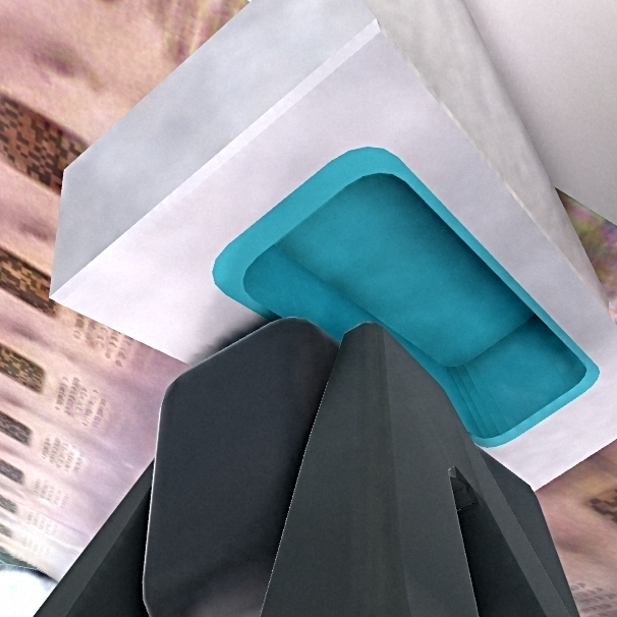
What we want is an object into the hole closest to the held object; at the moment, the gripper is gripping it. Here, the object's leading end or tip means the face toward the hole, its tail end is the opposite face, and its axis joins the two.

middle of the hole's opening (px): (449, 337)
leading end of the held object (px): (378, 434)
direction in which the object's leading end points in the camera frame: [-0.14, -0.63, 0.76]
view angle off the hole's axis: 57°
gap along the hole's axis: 5 mm
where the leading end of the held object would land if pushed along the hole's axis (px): (367, 402)
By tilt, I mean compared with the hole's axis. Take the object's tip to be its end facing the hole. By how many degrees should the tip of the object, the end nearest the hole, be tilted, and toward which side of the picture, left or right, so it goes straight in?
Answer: 9° to the left
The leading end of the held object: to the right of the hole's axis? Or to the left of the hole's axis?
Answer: left
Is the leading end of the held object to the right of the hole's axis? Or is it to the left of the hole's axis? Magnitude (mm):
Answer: left, 13 mm
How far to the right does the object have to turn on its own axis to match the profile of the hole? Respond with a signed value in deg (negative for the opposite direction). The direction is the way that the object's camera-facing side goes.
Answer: -2
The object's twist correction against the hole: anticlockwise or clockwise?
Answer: The twist correction is anticlockwise.
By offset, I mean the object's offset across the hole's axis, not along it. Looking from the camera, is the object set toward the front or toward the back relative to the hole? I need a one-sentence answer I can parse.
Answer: It is set toward the back.
